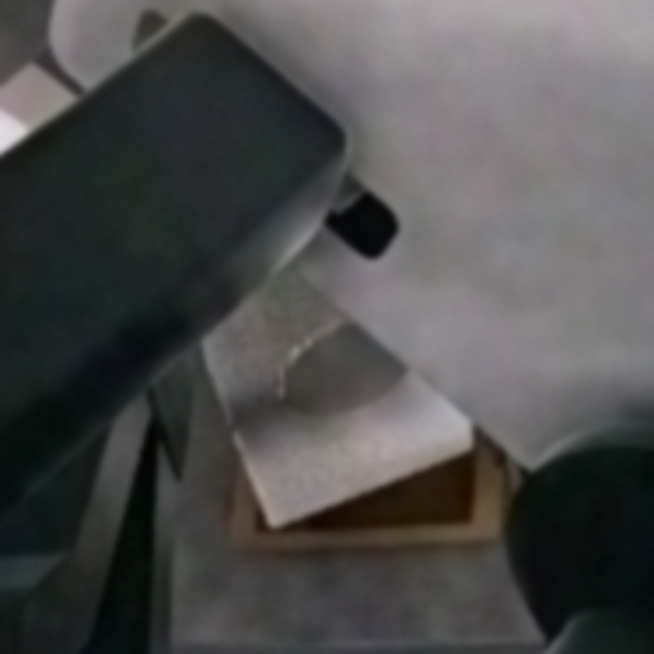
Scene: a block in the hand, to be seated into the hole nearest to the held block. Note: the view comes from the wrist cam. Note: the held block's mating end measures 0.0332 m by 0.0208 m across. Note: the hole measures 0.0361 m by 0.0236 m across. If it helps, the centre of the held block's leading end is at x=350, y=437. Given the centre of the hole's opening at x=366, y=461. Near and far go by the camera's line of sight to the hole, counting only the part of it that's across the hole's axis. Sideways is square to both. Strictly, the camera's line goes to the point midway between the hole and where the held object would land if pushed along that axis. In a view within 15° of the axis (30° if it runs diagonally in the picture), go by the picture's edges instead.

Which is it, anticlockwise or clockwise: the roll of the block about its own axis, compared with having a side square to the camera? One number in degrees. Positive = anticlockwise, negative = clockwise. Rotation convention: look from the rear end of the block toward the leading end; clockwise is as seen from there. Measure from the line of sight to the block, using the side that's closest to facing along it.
+10

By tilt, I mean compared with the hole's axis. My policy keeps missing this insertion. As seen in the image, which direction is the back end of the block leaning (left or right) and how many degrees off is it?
Right, 12 degrees

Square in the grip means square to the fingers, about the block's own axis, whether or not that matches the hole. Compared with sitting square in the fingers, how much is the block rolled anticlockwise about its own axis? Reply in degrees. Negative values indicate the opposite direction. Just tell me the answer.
+18

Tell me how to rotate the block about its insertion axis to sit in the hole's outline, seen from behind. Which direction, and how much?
Clockwise, 27 degrees

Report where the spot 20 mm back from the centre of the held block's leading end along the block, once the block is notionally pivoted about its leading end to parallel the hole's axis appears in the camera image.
x=304, y=373

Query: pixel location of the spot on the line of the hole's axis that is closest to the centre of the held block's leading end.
x=349, y=437

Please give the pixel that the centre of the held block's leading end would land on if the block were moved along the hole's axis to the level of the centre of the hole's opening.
x=367, y=461
